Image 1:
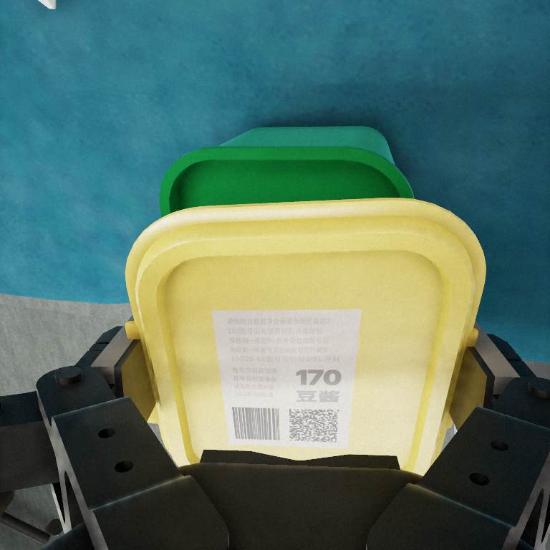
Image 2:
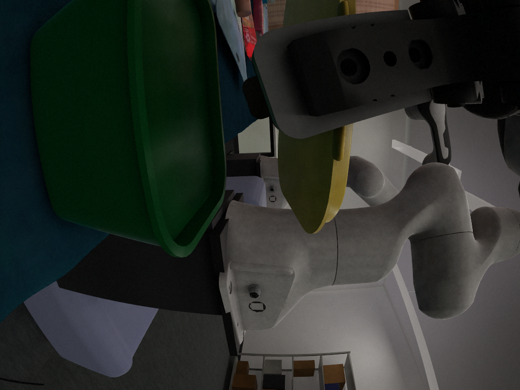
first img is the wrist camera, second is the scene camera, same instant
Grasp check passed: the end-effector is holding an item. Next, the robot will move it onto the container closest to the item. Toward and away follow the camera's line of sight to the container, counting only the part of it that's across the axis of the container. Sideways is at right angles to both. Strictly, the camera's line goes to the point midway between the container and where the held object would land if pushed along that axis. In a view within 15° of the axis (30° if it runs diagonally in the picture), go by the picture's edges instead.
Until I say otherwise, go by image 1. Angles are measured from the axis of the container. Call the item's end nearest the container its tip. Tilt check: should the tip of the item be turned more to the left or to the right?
right
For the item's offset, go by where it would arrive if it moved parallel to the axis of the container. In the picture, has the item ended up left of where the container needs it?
No
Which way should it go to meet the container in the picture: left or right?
Left
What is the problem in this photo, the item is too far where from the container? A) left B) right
B
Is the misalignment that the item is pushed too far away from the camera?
No
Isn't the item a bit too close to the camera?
Yes
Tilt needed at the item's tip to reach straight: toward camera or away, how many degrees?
Away, 3°
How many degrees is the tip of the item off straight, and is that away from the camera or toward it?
3°, toward the camera
